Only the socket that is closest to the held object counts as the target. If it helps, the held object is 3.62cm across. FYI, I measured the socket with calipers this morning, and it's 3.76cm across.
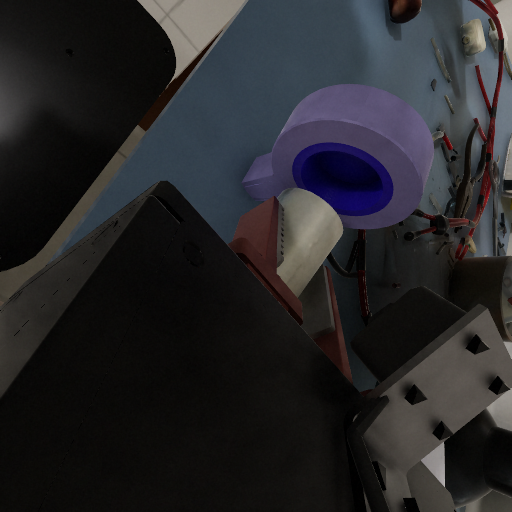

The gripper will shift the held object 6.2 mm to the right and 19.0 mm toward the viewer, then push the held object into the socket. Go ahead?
Not yet. Swing the held object's back end 11° to the right and 3° toward the viewer, pivoting on its leading end. Then make that move, and guide it straight in.
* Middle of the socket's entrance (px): (339, 183)
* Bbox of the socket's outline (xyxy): [300, 150, 382, 210]
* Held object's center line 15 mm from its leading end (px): (293, 237)
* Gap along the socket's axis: 9.1 mm
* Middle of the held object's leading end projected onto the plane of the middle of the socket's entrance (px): (317, 200)
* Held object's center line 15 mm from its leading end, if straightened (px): (299, 239)
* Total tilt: 11°
